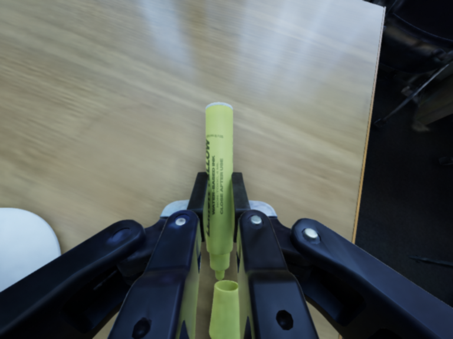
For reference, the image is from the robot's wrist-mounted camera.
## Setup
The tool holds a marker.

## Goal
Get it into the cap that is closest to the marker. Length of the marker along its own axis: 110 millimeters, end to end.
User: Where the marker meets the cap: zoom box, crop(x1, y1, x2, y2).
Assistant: crop(160, 220, 260, 320)
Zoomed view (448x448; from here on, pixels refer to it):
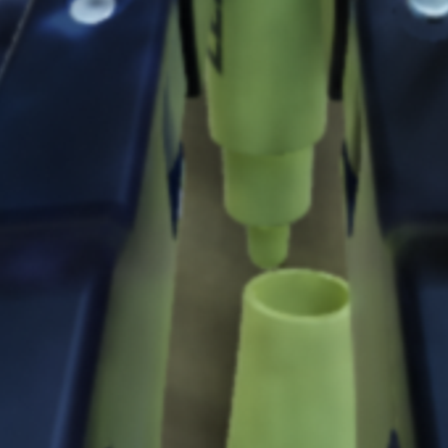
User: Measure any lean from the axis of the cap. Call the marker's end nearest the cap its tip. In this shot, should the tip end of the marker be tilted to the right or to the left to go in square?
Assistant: It should be tilted to the left.
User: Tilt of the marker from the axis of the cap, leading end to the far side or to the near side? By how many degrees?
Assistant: Far side, 13 deg
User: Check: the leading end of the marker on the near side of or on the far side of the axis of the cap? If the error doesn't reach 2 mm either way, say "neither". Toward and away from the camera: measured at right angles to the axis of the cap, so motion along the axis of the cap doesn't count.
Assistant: neither
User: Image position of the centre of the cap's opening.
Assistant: (301, 292)
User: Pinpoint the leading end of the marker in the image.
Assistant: (268, 270)
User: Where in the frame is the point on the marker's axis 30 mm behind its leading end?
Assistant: (267, 49)
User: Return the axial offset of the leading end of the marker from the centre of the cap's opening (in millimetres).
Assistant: 2.5 mm
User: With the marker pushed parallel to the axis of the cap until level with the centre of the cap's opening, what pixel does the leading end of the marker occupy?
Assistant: (267, 291)
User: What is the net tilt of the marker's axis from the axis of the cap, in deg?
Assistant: 13 deg
